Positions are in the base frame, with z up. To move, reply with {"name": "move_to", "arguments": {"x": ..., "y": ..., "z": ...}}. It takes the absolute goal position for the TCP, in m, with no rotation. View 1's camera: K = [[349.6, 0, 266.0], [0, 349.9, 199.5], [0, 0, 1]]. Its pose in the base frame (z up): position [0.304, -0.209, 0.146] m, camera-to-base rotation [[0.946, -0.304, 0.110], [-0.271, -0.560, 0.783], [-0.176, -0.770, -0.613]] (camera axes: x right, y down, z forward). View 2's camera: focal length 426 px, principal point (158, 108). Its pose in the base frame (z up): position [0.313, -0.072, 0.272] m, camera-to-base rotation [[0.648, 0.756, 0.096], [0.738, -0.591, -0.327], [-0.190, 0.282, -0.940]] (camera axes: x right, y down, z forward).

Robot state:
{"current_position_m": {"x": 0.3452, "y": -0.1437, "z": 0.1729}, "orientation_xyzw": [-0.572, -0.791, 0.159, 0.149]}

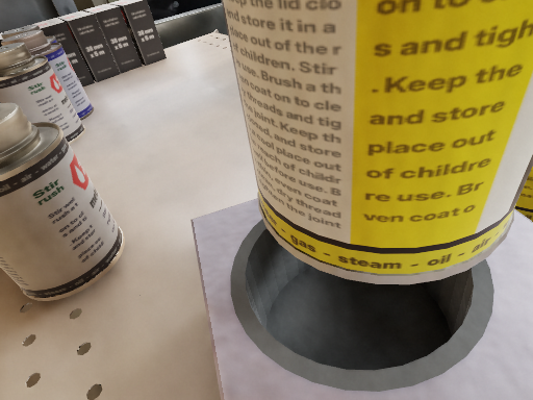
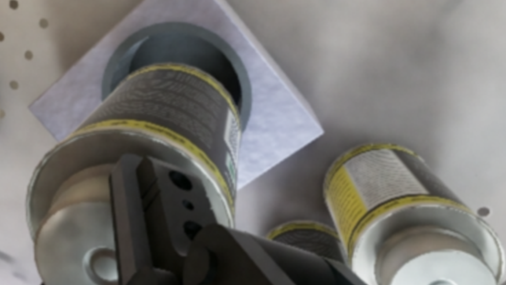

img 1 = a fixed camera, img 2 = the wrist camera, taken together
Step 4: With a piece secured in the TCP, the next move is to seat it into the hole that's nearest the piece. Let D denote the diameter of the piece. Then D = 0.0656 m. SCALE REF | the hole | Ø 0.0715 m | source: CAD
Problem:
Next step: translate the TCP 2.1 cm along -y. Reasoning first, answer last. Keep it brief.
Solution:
Now at {"x": 0.3452, "y": -0.1437, "z": 0.1729}
Move by {"x": 0.0000, "y": -0.0210, "z": 0.0000}
x: 0.3452 + 0.0000 = 0.3452
y: -0.1437 - 0.0210 = -0.1647
z: 0.1729 + 0.0000 = 0.1729
Final answer: {"name": "move_to", "arguments": {"x": 0.3452, "y": -0.1647, "z": 0.1729}}
